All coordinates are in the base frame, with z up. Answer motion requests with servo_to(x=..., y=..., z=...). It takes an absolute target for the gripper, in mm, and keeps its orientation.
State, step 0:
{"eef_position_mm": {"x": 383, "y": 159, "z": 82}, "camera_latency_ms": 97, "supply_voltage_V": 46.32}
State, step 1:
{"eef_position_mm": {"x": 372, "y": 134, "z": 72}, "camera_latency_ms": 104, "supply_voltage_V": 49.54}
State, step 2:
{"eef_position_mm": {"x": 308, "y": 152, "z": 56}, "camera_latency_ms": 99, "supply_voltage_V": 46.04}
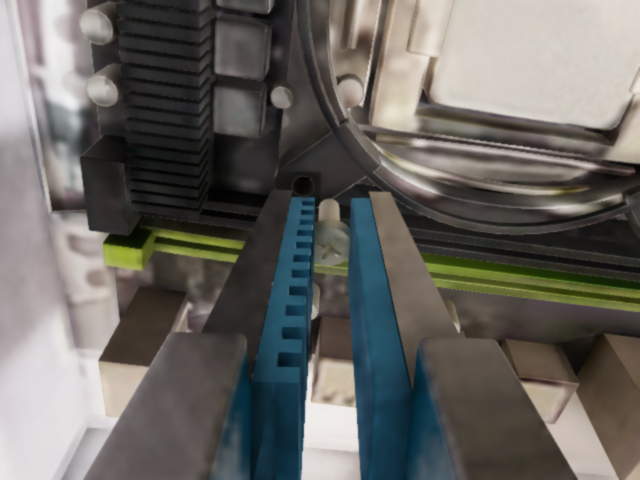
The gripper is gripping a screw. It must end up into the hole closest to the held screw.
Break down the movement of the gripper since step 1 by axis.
{"x": -64, "y": 18, "z": -16}

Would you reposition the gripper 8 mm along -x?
servo_to(x=300, y=152, z=56)
